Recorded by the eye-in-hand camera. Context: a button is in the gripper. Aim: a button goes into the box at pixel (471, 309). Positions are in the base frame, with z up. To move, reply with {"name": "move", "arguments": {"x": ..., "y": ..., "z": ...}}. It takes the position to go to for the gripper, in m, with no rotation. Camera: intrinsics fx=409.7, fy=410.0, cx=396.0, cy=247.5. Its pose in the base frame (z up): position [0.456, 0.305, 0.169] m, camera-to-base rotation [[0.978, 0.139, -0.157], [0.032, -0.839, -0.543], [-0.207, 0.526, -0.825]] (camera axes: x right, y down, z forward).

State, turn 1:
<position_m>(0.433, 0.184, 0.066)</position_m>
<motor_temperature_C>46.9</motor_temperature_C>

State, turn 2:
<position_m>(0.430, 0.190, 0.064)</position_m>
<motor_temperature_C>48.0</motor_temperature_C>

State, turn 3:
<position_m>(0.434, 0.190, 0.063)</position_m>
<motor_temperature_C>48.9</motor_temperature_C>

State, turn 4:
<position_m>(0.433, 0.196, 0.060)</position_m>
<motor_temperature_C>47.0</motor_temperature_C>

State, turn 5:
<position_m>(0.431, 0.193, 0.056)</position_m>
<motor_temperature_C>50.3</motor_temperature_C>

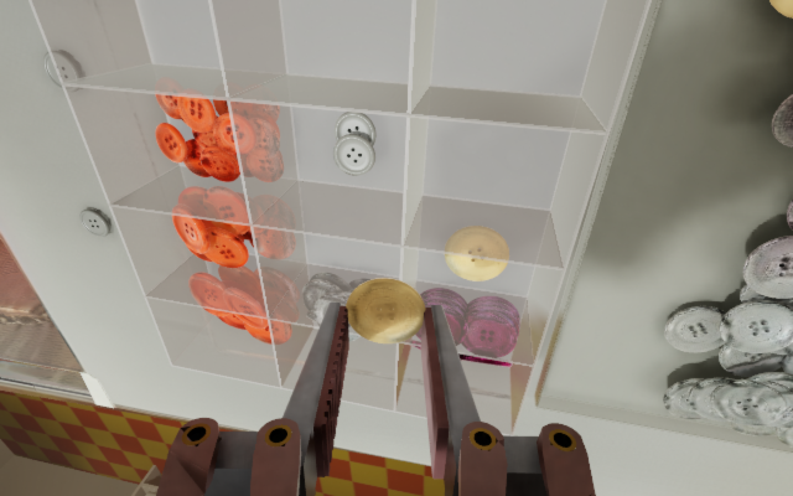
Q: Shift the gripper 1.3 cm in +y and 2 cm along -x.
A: {"name": "move", "arguments": {"x": 0.411, "y": 0.206, "z": 0.056}}
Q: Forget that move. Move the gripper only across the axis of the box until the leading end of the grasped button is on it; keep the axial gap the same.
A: {"name": "move", "arguments": {"x": 0.463, "y": 0.193, "z": 0.056}}
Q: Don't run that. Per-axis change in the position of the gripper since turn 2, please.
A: (0.001, 0.003, -0.008)
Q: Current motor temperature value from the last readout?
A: 50.3 C
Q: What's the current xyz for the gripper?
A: (0.431, 0.193, 0.056)
